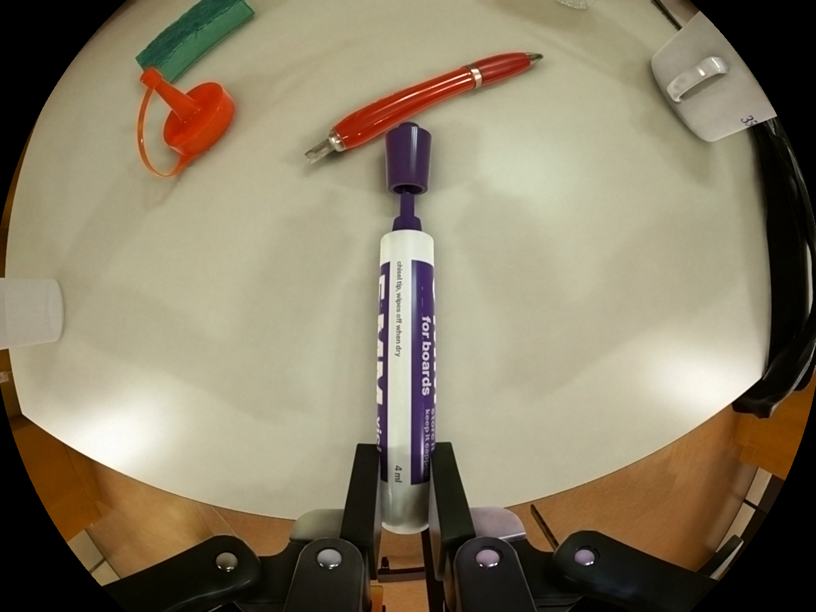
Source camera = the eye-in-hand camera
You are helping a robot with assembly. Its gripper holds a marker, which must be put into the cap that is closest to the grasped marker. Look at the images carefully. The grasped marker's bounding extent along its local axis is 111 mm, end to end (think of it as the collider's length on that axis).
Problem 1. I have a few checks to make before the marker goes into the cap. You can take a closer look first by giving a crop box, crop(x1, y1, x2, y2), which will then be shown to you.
crop(330, 140, 480, 290)
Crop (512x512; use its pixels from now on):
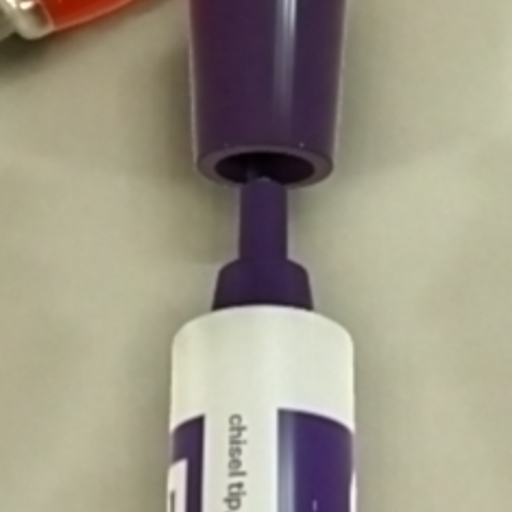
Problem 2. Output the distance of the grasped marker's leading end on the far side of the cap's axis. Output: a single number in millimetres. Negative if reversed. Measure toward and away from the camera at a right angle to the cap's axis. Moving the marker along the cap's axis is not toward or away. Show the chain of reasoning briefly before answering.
Leading end at [263, 177], cap at [264, 169]
Gap along the axis ≈ 3.8 mm
Pushed straight in, it lands at [264, 143]
Its miss has a component of 25.8 px nearer to the camera
Scale that way ≈ 3.33 px/mm
Offset = 25.8 / 3.33 = 7.7 mm
Answer: -7.7
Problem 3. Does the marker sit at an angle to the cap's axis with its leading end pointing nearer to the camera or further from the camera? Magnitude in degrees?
14° further
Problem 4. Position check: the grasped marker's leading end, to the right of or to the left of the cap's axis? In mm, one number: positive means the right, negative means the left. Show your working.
Leading end at [263, 177], cap at [264, 169]
Gap along the axis ≈ 3.8 mm
Pushed straight in, it lands at [264, 143]
Its miss has a component of 0.7 px to the left
Scale that way ≈ 9.34 px/mm
Offset = 0.7 / 9.34 = 0.1 mm
Answer: -0.1
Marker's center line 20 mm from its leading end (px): [262, 352]
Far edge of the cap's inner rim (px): [264, 186]
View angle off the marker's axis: 56°
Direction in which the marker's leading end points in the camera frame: [0.00, -0.98, 0.19]
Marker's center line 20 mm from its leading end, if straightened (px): [260, 365]
